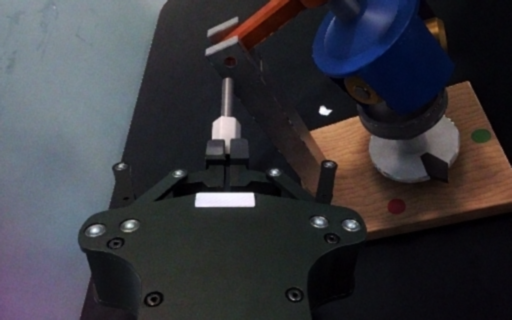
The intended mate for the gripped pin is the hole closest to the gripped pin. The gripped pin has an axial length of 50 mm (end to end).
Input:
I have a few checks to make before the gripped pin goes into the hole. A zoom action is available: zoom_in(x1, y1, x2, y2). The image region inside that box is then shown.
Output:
zoom_in(190, 40, 290, 140)
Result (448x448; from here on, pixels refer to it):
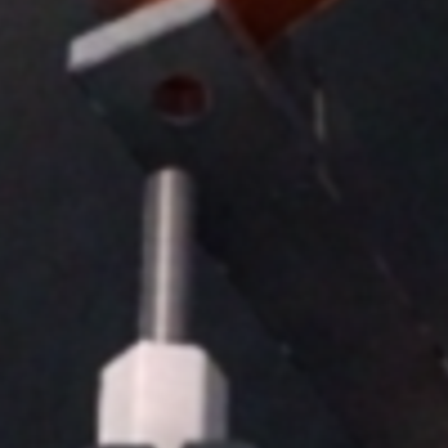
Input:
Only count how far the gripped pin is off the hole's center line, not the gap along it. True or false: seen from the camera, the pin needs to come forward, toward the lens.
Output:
True
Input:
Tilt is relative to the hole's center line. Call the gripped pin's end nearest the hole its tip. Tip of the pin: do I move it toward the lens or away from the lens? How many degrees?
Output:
Away from the lens, 7°
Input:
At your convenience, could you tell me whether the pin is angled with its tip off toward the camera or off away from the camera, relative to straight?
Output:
Toward
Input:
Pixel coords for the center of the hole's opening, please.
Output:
[181, 99]
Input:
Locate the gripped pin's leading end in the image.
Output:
[171, 180]
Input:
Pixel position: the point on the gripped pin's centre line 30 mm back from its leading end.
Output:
[164, 387]
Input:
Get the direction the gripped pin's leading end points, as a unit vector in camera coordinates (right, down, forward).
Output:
[-0.01, -0.88, 0.48]
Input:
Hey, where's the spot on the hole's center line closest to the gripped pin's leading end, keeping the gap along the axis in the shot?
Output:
[179, 147]
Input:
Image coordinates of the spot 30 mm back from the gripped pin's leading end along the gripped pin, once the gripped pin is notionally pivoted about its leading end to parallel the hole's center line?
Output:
[163, 368]
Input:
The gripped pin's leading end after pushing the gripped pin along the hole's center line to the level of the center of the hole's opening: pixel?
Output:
[173, 131]
